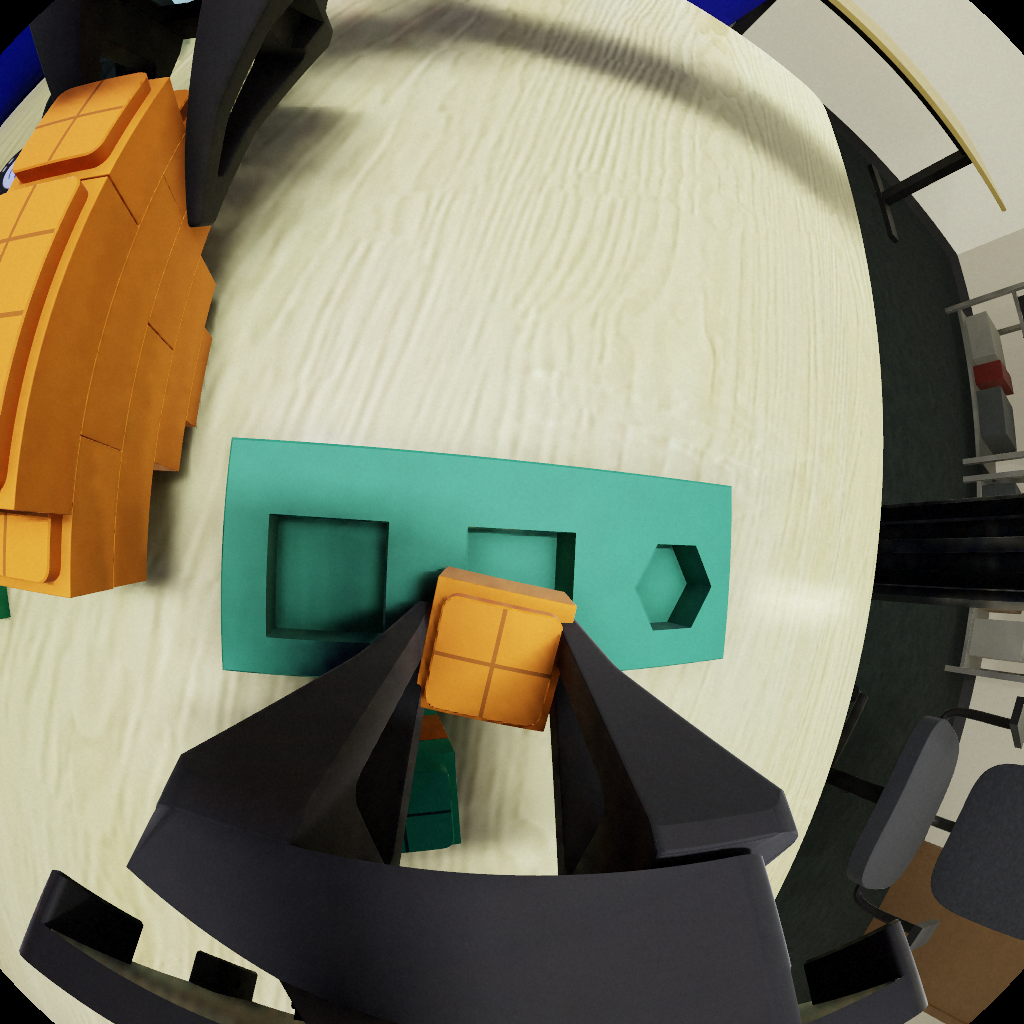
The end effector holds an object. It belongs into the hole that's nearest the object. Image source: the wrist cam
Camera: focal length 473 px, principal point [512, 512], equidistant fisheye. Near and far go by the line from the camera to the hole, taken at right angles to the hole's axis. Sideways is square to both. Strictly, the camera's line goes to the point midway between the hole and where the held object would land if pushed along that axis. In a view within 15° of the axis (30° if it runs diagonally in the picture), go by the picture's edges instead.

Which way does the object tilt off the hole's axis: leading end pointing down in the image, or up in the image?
up
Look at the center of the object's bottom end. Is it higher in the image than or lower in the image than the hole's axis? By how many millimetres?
15.7 mm lower
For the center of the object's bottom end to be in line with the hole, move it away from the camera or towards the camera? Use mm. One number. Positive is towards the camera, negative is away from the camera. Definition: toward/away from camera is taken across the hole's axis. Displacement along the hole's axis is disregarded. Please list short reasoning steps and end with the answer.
Leading end at [493, 637], hole at [521, 587]
Gap along the axis ≈ 7.5 mm
Pushed straight in, it lands at [486, 631]
Its miss has a component of 11.0 px towards the camera
Scale that way ≈ 3.36 px/mm
Offset = 11.0 / 3.36 = 3.3 mm
=> -3.3
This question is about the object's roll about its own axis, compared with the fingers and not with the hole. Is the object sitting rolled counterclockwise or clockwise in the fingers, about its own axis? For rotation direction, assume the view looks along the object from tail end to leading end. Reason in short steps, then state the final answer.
Across its leading end, its midline runs from [434, 623] to [550, 648]
Square in the fingers, that would run from [433, 633] to [552, 639]
So it's rolled about 10° clockwise
=> clockwise
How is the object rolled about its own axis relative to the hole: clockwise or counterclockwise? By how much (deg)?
10° clockwise
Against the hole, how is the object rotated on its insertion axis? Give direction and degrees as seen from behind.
Clockwise 10°
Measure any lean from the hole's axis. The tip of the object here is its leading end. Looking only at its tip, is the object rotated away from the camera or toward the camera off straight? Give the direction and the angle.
Away from the camera, 12°
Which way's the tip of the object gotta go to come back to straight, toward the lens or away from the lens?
Toward
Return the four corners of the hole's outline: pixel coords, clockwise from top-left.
[467, 526], [576, 532], [570, 642], [462, 644]
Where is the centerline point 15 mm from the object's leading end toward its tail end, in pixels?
[492, 653]
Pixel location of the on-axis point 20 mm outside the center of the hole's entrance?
[547, 595]
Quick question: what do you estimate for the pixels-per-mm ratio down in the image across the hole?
3.5
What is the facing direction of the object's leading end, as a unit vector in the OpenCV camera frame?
[-0.03, 0.00, 1.00]
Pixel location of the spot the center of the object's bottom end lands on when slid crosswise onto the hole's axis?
[530, 590]
